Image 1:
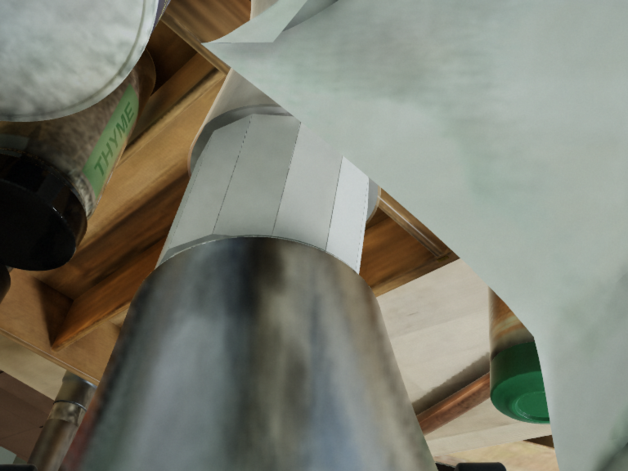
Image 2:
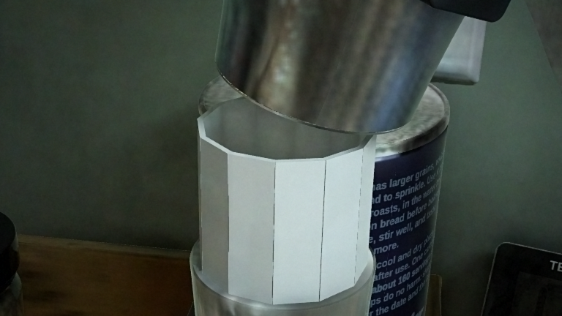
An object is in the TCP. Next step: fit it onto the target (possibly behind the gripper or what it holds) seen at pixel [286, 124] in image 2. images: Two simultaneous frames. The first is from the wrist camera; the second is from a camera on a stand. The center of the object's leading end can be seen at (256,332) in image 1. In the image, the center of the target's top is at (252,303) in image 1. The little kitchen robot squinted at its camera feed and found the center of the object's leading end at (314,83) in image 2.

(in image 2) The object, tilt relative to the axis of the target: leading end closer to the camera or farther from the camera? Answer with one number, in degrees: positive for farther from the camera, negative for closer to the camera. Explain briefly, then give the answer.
If it were straight, the object would be seen about 70° from end-on
It's seen about 68° from end-on
Its rear end leans 70 - 68 = 2° closer to the camera, so its leading end points farther from the camera
Final answer: +2
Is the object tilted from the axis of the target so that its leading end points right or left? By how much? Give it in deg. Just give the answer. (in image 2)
left, 14 degrees
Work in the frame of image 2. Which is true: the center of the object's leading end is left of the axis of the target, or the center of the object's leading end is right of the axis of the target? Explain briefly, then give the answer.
Leading end at (314,83), target at (286,124)
Gap along the axis ≈ 10.4 mm
Pushed straight on, it lands at (312,124)
Its miss has a component of 26.5 px right
Scale that way ≈ 4.19 px/mm
Offset = 26.5 / 4.19 = 6.3 mm
Final answer: right
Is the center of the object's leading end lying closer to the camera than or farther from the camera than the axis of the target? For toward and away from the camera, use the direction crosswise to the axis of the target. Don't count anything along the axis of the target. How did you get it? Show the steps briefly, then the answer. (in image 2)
Image 2: leading end at (314,83), target at (286,124)
Image 1: leading end at (256,332), target at (252,303)
Let g be the gap along the axis, d the offset away from image 2's camera, and s the offset to the right in image 2
s ≈ 6.3 mm
In image 2 it looks 9.8 mm out along the axis: 0.92 g + 0.39 d - 0.01 s = 9.8
In image 1 it looks 2.1 mm across the axis (right is positive): -0.9 d + 0.44 s = 2.1
Solving: g = 10.4 mm, d = 0.7 mm
Final answer: farther
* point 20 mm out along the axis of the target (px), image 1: (230,388)
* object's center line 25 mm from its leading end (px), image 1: (253,443)
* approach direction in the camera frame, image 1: [0.14, -0.73, 0.67]
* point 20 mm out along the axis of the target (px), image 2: (288,43)
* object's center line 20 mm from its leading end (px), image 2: (339,3)
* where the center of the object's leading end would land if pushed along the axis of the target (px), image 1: (267,289)
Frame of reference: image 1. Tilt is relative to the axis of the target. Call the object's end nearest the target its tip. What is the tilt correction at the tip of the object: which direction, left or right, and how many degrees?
Right, 9°
